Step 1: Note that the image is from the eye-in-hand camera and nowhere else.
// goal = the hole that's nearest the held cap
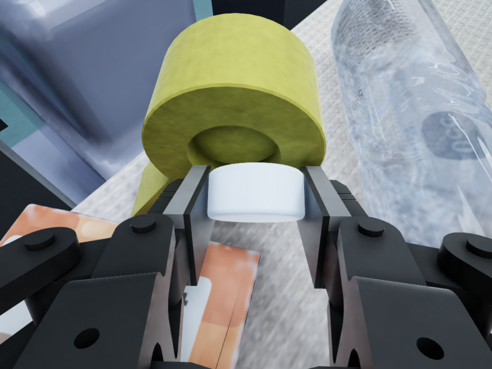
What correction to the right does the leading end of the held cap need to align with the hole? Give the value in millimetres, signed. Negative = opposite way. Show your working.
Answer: Leading end at (256, 174), hole at (234, 158)
Gap along the axis ≈ 6.4 mm
Pushed straight in, it lands at (256, 159)
Its miss has a component of 22.6 px to the right
Scale that way ≈ 2.85 px/mm
Offset = 22.6 / 2.85 = 7.9 mm
Final answer: -7.9

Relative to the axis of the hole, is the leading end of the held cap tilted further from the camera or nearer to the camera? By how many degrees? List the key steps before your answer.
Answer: If it were straight, the held cap would be seen about 57° from end-on
It's seen about 76° from end-on
Its back end leans 76 - 57 = 19° further from the camera, so its leading end points nearer to the camera
Final answer: Nearer, 19°
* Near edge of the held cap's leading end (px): (259, 161)
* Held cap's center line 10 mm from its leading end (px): (255, 203)
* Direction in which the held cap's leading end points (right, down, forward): [0.01, -0.98, 0.21]
